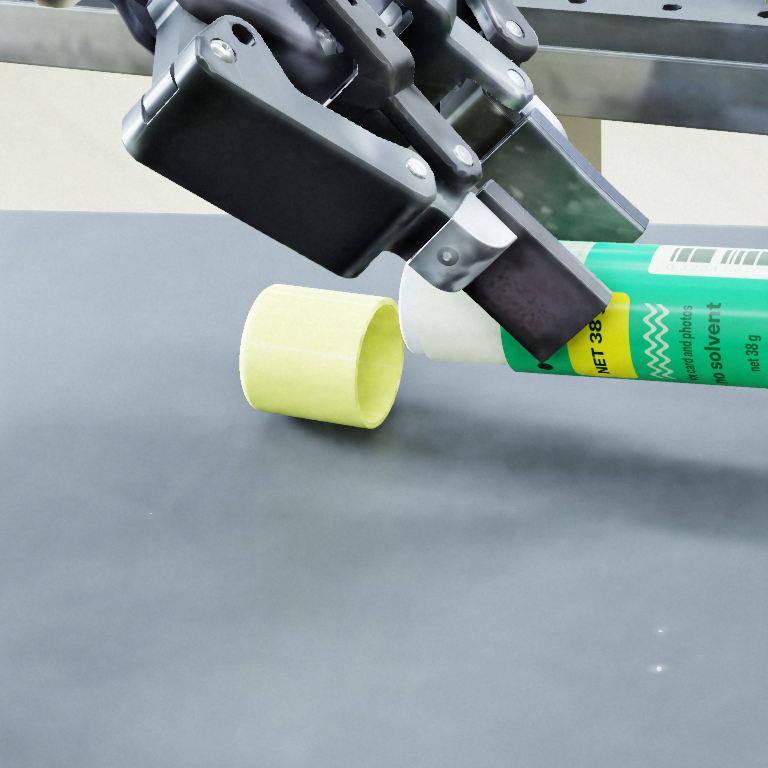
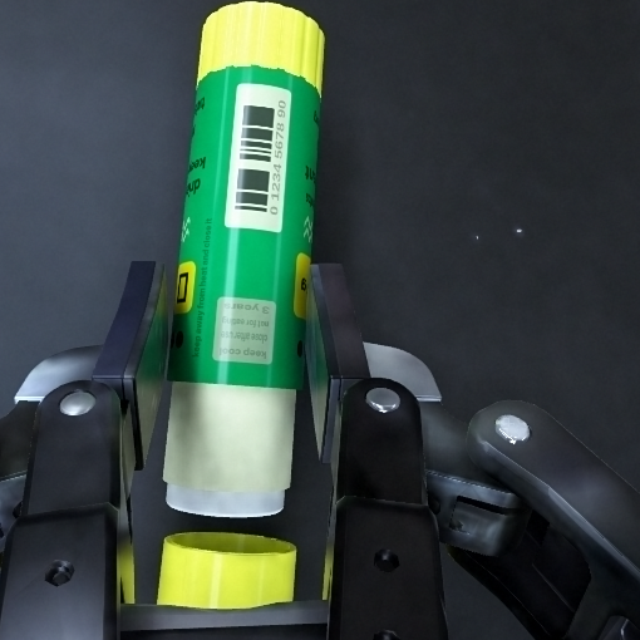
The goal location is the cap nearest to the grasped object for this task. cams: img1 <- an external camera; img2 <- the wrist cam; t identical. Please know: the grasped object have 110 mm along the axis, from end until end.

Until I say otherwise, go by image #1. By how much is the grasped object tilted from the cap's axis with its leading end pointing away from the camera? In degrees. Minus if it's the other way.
+1
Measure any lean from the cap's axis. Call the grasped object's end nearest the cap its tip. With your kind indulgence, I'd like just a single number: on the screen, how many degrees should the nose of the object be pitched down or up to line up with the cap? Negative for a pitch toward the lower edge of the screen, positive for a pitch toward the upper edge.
+4°
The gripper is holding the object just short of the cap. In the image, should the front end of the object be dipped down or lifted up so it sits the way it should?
up
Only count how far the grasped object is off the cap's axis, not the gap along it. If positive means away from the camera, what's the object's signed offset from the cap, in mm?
-6.5 mm
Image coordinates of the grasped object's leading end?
(417, 299)
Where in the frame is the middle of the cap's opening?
(380, 363)
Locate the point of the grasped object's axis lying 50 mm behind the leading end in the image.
(629, 311)
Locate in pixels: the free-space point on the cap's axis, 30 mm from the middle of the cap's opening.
(502, 381)
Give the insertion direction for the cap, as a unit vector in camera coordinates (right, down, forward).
[-0.93, -0.14, 0.35]
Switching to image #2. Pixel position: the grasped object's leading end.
(224, 506)
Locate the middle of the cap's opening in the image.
(230, 542)
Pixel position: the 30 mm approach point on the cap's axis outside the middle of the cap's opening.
(243, 410)
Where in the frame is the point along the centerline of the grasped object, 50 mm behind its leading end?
(244, 274)
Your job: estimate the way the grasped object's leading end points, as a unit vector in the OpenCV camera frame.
[-0.07, 0.98, -0.21]
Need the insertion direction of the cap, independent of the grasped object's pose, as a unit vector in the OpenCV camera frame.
[-0.07, 0.96, -0.28]
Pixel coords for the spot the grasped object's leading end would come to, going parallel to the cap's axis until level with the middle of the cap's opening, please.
(220, 554)
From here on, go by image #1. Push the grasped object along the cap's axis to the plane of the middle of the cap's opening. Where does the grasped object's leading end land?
(379, 294)
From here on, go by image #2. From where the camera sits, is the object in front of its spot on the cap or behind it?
in front
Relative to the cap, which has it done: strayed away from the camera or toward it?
toward
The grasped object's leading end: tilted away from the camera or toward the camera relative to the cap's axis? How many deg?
Away, 4 deg
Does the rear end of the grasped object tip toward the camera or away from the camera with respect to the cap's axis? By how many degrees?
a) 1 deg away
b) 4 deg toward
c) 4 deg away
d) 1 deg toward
b
